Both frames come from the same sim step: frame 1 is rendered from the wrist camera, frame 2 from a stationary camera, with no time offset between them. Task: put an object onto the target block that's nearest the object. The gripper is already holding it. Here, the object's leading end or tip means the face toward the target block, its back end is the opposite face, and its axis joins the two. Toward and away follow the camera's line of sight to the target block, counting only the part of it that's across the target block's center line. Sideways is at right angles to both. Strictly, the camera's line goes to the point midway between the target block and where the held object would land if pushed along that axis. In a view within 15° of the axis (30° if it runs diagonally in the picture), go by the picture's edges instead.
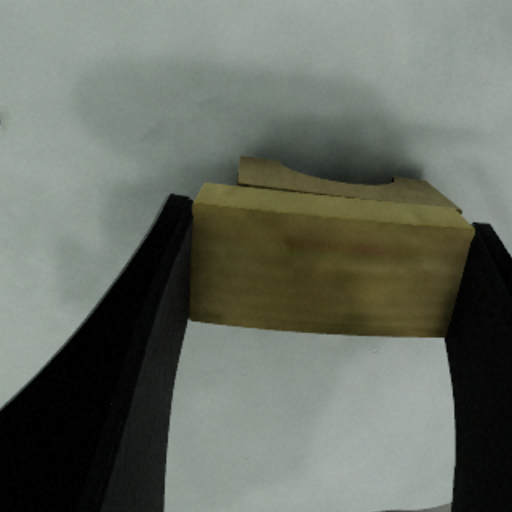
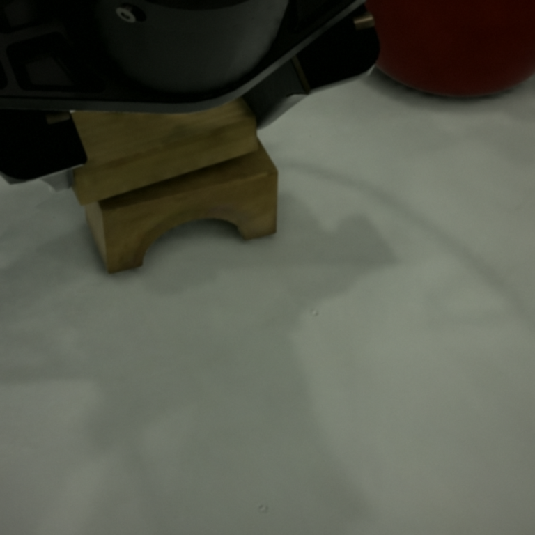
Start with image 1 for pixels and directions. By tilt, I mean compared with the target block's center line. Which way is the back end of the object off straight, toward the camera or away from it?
Toward the camera, by 2.0°.
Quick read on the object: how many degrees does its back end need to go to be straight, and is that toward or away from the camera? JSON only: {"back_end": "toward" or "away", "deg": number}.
{"back_end": "away", "deg": 2.0}
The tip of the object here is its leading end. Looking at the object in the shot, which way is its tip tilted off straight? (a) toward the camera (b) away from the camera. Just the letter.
b
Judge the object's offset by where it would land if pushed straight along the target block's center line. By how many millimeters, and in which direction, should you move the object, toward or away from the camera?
4.9 mm away from the camera
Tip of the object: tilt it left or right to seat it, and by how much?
Left by 3.5°
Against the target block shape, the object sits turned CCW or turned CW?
CCW
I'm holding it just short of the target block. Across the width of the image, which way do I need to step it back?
To the right.
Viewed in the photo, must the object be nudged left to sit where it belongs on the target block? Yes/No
No
